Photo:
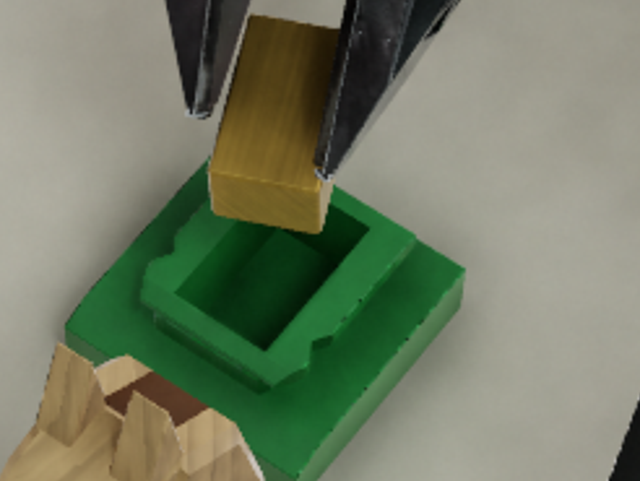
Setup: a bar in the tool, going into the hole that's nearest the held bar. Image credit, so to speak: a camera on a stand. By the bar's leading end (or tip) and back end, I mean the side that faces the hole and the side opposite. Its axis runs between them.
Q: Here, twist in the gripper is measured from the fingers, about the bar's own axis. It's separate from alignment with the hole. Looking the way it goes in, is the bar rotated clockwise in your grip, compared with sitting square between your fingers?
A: No
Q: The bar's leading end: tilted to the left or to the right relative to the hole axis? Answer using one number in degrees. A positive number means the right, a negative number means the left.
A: +2
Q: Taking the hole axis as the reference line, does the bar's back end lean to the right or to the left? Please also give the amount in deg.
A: Left, 2°
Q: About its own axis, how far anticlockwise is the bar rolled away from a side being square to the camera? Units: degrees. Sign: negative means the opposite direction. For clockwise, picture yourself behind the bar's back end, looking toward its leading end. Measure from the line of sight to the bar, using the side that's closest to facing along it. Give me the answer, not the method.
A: -16
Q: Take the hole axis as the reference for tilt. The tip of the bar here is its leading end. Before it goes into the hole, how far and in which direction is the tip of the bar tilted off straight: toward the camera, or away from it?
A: 7° away from the camera
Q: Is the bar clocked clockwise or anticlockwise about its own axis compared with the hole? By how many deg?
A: Anticlockwise, 23°
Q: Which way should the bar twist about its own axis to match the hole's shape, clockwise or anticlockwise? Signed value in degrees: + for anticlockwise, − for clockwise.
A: -23
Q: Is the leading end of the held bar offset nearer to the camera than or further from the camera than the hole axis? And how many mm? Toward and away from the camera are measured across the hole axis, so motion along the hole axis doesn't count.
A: Nearer, 0.5 mm
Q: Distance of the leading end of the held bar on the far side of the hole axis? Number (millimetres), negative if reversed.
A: -0.5
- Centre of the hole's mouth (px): [272, 260]
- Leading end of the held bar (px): [286, 146]
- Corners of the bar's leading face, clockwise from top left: [252, 57], [360, 77], [320, 237], [210, 216]
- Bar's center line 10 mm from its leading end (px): [284, 114]
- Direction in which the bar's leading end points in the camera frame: [0.12, 0.35, 0.93]
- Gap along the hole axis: 32.4 mm
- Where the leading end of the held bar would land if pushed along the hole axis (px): [283, 263]
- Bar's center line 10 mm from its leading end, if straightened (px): [287, 106]
